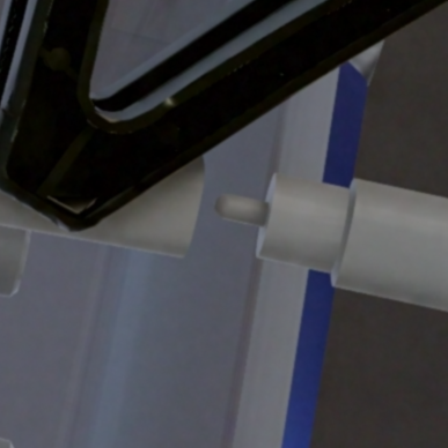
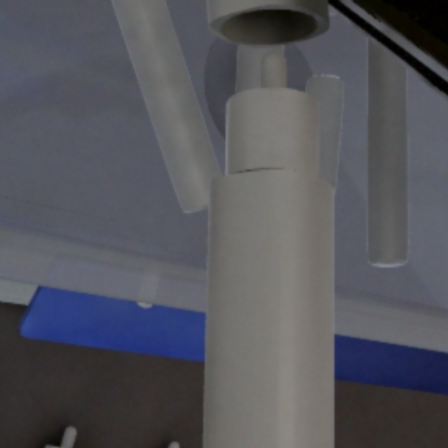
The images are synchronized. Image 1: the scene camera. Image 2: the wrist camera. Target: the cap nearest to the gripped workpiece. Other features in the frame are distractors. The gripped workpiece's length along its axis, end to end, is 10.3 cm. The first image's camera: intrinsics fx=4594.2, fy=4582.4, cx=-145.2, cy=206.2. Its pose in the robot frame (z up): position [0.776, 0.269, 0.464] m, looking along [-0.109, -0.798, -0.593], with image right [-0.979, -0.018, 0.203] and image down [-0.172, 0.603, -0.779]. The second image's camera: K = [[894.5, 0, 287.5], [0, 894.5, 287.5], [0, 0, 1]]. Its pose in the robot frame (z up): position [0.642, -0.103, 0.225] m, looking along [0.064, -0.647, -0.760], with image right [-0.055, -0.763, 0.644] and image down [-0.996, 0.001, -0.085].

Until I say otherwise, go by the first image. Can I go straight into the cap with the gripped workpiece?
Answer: Not yet. Swing the gripped workpiece's rear end 2 degrees up in the image and 6 degrees farther from the camera, pivoting on its leading end. Then guide it straight in.
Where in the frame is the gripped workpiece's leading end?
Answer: (214,203)
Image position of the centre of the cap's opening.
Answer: (189,203)
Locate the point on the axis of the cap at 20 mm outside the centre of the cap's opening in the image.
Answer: (352,232)
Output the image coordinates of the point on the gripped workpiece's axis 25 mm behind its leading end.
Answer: (420,248)
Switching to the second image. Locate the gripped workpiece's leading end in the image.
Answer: (273,51)
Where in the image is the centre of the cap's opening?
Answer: (269,27)
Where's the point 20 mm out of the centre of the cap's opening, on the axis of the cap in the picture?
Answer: (278,203)
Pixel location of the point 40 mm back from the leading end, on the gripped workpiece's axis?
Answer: (269,411)
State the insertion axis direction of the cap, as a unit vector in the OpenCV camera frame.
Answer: [-0.05, -1.00, 0.06]
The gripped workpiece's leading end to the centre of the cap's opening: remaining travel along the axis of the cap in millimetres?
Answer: 2.9 mm
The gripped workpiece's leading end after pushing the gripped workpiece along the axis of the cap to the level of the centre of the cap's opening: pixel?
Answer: (272,26)
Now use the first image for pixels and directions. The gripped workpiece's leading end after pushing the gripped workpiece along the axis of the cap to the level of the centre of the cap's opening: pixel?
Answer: (190,199)
